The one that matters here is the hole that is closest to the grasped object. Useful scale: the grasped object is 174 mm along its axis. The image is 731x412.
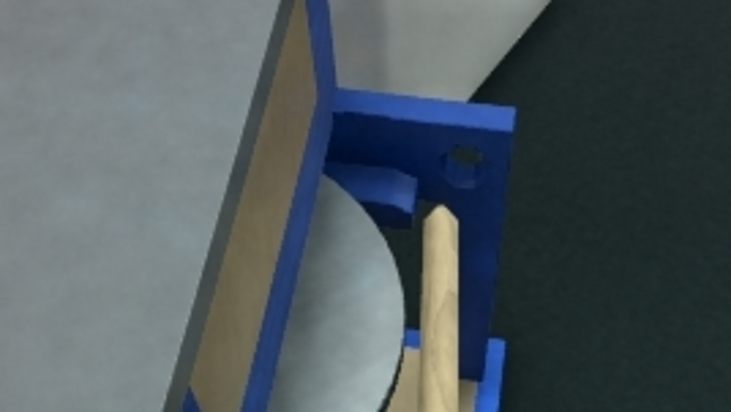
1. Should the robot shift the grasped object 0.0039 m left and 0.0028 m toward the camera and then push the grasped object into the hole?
Not yet. That move goes the wrong way. Tilt the grasped object's rear end 5 degrees left and 11 degrees away from the camera, pivoting on its leading end. Shift the grasped object 0.0039 m right and 0.0028 m toward the camera. Then slide it straight in.
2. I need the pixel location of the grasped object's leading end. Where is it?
(441, 211)
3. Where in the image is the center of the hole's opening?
(464, 167)
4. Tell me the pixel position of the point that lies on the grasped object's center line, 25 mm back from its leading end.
(440, 281)
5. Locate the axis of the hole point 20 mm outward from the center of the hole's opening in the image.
(455, 231)
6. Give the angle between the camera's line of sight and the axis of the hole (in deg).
42 degrees
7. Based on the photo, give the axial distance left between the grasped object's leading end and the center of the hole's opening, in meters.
0.0122 m
